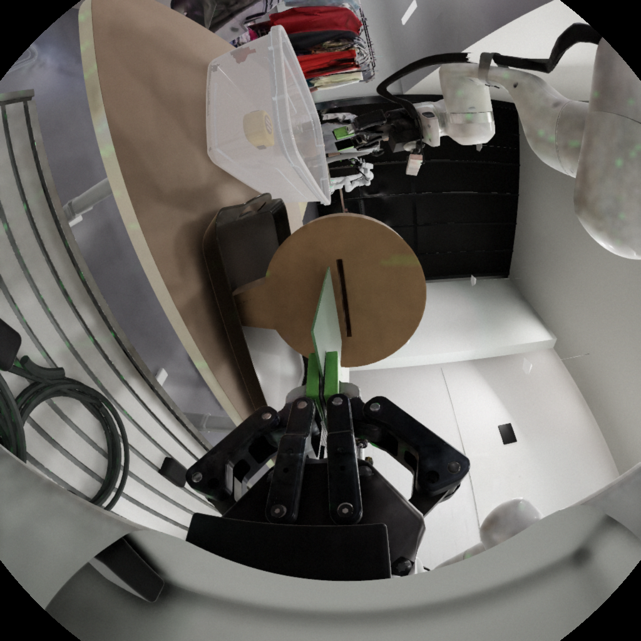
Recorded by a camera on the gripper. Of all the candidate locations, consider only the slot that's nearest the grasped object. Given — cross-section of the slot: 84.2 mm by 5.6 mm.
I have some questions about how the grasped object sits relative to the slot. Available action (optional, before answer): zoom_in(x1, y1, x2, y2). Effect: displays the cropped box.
zoom_in(260, 200, 410, 350)
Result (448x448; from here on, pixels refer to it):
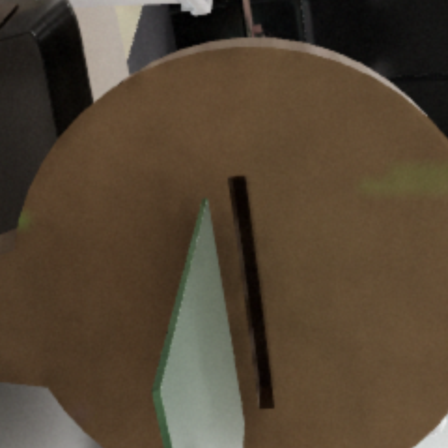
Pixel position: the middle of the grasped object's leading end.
(225, 317)
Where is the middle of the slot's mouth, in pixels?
(252, 299)
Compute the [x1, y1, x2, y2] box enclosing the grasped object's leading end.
[202, 197, 244, 423]
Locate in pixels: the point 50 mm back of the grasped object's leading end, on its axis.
(215, 393)
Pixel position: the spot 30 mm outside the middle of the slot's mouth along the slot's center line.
(249, 337)
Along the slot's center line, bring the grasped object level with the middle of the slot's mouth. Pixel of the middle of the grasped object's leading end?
(227, 303)
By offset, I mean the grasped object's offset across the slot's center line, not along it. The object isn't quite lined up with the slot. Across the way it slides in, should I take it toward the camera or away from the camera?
toward
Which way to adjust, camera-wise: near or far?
Near.
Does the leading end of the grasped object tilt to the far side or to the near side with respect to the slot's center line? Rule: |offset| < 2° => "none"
none
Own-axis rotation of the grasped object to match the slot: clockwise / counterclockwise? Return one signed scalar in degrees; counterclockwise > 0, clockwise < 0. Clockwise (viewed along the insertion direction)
-1
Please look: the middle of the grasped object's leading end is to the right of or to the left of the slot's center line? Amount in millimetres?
left, 8.3 mm
